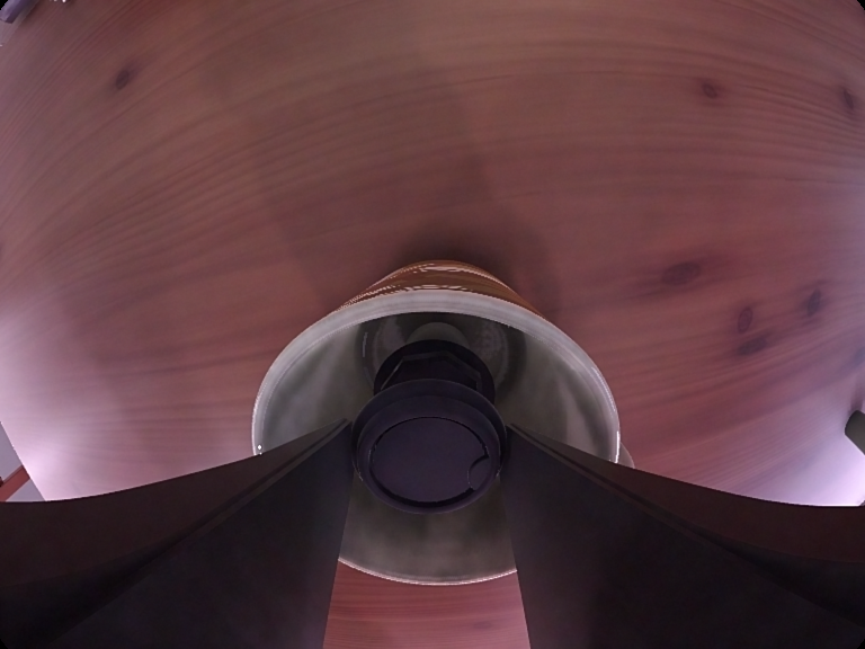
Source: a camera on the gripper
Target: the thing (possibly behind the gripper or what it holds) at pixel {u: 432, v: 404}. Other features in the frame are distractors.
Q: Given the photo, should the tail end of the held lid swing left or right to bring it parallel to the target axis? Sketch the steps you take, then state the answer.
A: Leading end at [428, 447]
10 mm back along its center line: [429, 476]
If it were straight, that would be at [425, 476]
The difference has a component of 3.3 px right
At about 4.83 px/mm, that's 3.3 / 4.83 = 0.7 mm
Its tail end leans asin(0.7 / 10) = 4° that way, so its leading end points left
Answer: left
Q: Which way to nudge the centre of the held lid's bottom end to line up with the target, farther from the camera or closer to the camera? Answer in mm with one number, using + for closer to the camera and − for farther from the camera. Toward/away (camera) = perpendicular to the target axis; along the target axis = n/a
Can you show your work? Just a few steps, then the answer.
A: Leading end at [428, 447], target at [432, 404]
Gap along the axis ≈ 20.8 mm
Pushed straight on, it lands at [432, 402]
Its miss has a component of 1.2 px closer to the camera
Scale that way ≈ 3.07 px/mm
Offset = 1.2 / 3.07 = 0.4 mm
Answer: -0.4
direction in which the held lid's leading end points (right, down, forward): [-0.03, -0.31, 0.95]
